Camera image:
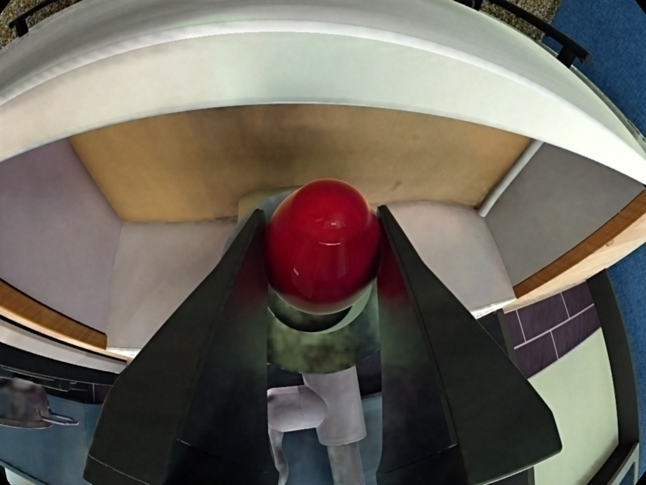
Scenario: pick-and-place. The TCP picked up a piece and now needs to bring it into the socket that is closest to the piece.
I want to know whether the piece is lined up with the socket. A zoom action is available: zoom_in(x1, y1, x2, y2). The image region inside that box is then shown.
zoom_in(210, 170, 430, 390)
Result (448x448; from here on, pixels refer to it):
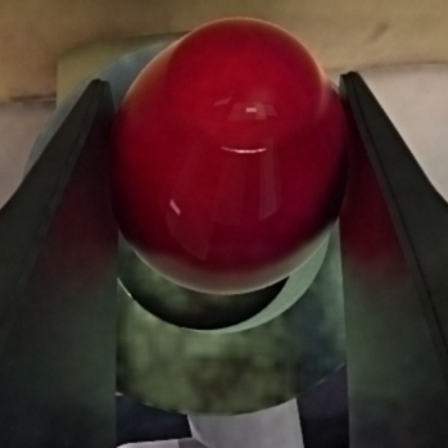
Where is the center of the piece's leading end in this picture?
(223, 185)
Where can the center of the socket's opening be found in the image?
(216, 213)
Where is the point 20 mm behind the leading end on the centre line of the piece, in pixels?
(232, 140)
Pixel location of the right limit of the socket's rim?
(330, 215)
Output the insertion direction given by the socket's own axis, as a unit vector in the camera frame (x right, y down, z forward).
[-0.13, 0.30, 0.94]
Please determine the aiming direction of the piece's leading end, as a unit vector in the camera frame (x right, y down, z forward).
[-0.08, 0.40, 0.91]
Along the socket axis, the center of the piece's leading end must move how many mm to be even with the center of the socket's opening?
Hard to tell when looking along the axis: probably 0 to 9 mm. A look from the side would settle it.
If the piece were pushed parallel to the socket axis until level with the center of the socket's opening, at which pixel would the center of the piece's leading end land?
(220, 191)
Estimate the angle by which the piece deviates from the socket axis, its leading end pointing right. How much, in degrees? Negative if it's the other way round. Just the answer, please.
3
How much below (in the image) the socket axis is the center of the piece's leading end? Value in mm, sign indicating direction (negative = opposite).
-4.3
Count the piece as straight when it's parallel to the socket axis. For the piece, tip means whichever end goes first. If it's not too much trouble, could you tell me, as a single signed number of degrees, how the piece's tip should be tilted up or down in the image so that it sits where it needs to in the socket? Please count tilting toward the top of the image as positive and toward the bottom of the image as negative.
+6°
